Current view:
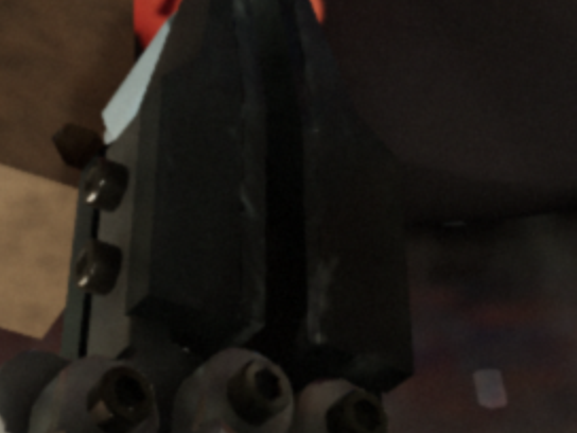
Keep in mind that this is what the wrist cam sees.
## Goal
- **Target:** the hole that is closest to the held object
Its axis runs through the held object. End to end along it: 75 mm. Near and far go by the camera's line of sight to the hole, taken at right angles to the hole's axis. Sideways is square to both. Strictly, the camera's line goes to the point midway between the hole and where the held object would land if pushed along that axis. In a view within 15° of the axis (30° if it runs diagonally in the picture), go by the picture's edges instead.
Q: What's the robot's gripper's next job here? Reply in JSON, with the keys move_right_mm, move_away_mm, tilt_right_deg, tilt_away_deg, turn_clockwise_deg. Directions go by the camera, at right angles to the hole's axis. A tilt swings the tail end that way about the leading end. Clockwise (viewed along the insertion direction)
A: {"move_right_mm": -3.8, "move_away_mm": 4.9, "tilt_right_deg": -1, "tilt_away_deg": -1, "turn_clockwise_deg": 0}
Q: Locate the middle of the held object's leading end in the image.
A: [116, 143]
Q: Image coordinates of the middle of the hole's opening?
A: [81, 147]
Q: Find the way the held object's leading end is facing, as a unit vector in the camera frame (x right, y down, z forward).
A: [-0.46, 0.68, 0.57]
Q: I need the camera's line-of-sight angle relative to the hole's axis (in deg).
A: 48°
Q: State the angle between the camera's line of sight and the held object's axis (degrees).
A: 50°
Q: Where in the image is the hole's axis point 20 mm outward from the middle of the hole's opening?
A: [140, 57]
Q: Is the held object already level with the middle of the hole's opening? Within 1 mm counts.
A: No
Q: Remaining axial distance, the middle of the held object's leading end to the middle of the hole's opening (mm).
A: 9 mm
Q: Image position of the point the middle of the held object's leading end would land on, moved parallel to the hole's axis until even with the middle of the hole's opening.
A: [90, 181]
